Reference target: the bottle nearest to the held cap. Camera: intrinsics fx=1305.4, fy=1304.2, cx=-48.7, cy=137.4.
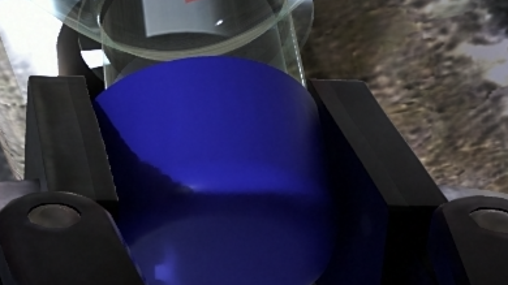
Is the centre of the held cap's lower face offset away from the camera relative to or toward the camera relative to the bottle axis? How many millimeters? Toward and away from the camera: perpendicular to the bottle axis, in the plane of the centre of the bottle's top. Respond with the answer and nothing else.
Away, 1.7 mm

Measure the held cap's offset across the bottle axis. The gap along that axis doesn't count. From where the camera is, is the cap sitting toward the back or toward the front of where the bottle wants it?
back

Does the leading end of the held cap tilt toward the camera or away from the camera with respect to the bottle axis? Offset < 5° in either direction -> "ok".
ok
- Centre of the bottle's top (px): [205, 102]
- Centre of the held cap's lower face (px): [194, 137]
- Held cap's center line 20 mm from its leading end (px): [214, 267]
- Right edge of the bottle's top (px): [307, 87]
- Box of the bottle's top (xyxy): [106, 31, 307, 164]
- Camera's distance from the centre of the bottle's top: 17.1 cm
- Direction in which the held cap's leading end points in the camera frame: [0.00, -0.77, 0.64]

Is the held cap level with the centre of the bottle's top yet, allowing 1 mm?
No
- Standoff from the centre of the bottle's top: 4.3 mm
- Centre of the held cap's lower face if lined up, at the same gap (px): [209, 127]
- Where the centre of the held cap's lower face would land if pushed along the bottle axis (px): [191, 112]
